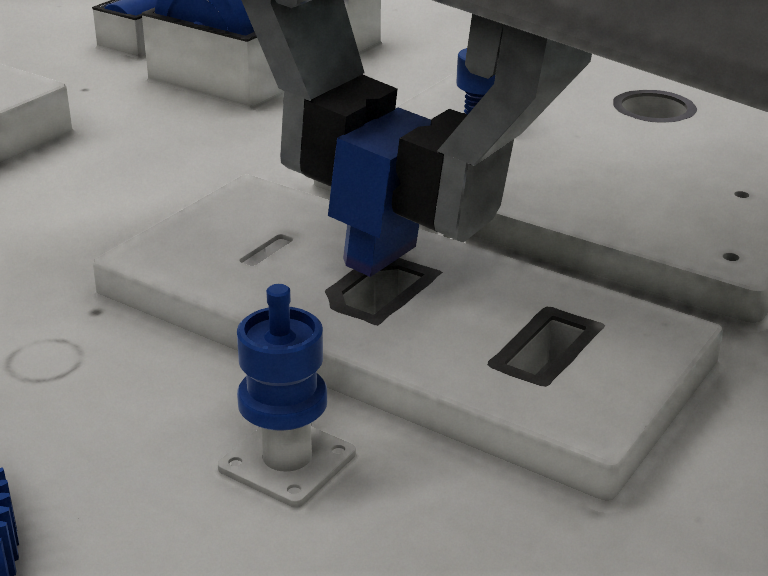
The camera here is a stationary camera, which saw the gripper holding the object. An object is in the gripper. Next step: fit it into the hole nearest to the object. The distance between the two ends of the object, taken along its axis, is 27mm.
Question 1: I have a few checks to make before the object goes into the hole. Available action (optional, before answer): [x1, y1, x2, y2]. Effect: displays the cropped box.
[230, 80, 490, 340]
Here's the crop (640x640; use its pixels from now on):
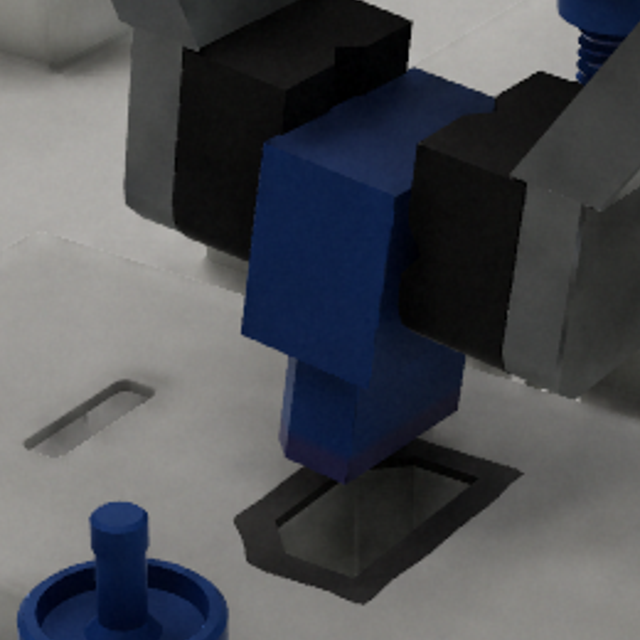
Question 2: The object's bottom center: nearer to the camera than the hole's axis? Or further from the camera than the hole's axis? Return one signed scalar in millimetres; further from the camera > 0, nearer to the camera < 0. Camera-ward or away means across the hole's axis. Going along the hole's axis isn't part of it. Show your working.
Bottom at x=362, y=428, hole at x=366, y=508
Gap along the axis ≈ 3.8 mm
Pushed straight in, it lands at x=362, y=469
Its miss has a component of 39.3 px further from the camera
Scale that way ≈ 6.34 px/mm
Offset = 39.3 / 6.34 = 6.2 mm
=> +6.2
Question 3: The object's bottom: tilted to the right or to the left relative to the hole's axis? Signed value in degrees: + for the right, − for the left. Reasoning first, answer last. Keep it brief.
Bottom at x=362, y=428
20 mm back along its center line: x=394, y=207
If it were straight, that would be at x=364, y=205
The difference has a component of 29.3 px to the right
At about 12.85 px/mm, that's 29.3 / 12.85 = 2.3 mm
Its back end leans asin(2.3 / 20) = 7° that way, so its bottom points to the left
=> -7
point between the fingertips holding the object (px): x=388, y=294
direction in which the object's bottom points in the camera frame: [-0.12, 0.85, 0.52]
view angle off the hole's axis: 59 degrees
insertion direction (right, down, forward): [-0.01, 0.85, 0.52]
